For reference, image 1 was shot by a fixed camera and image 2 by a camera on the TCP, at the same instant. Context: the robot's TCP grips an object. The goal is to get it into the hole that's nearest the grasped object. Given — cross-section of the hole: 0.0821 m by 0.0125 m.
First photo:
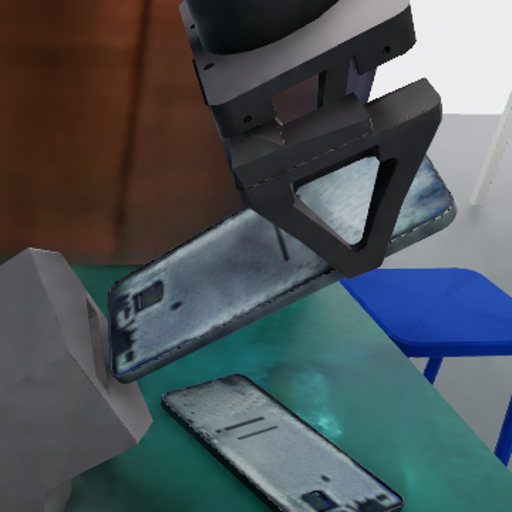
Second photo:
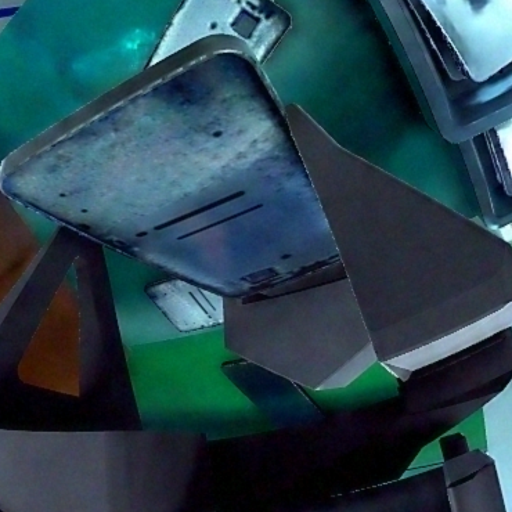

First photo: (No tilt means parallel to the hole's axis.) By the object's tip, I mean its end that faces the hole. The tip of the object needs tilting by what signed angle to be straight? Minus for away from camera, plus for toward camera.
+9.5°

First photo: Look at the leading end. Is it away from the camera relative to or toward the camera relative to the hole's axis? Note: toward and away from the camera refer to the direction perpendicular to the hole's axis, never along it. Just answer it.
Away

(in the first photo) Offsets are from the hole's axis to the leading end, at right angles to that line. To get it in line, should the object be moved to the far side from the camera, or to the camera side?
To the camera side, 2.3 mm.

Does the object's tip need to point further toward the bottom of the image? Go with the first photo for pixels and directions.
Yes

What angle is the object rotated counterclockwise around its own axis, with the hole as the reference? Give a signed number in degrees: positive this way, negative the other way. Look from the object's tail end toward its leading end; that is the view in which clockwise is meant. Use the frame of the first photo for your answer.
+7.9

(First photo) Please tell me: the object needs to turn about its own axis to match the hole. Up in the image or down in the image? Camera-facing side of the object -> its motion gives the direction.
Up
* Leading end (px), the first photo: [111, 335]
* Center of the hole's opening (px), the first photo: [96, 341]
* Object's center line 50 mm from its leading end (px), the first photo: [195, 290]
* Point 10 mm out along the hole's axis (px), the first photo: [112, 332]
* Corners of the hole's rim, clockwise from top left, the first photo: [85, 297], [97, 313], [109, 392], [96, 374]
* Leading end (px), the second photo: [292, 274]
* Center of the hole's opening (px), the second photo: [301, 280]
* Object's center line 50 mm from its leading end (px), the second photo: [262, 251]
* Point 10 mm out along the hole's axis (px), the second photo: [294, 276]
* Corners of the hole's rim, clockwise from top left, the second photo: [240, 286], [366, 249], [371, 270], [241, 305]
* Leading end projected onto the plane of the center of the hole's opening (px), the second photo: [298, 277]
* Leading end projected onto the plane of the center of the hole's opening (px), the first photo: [98, 342]

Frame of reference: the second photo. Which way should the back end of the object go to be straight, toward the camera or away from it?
Away from the camera, by 9.0°.

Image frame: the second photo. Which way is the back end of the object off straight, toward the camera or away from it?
Toward the camera, by 9.0°.
